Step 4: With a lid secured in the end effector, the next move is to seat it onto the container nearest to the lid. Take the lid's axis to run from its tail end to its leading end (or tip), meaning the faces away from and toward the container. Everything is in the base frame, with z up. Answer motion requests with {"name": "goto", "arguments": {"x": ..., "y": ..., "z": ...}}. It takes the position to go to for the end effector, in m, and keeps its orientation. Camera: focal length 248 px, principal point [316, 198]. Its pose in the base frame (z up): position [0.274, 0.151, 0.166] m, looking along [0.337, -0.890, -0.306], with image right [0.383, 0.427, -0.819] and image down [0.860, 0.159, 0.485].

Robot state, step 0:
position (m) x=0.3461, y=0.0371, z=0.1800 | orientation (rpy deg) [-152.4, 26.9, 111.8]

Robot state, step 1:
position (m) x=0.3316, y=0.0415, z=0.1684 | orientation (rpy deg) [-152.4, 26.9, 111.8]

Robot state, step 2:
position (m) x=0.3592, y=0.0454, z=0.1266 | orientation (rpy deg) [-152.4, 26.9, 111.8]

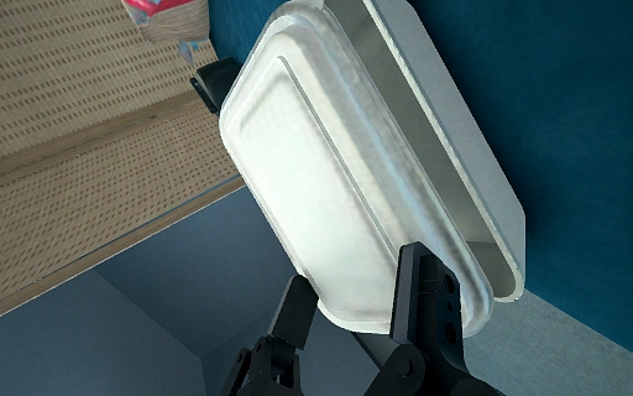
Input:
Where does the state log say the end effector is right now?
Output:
x=0.3592, y=0.0454, z=0.1266
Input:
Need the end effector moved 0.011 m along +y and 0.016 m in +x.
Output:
{"name": "goto", "arguments": {"x": 0.3752, "y": 0.0564, "z": 0.1266}}
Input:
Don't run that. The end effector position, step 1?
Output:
x=0.3316, y=0.0415, z=0.1684
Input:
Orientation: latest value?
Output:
[-152.4, 26.9, 111.8]
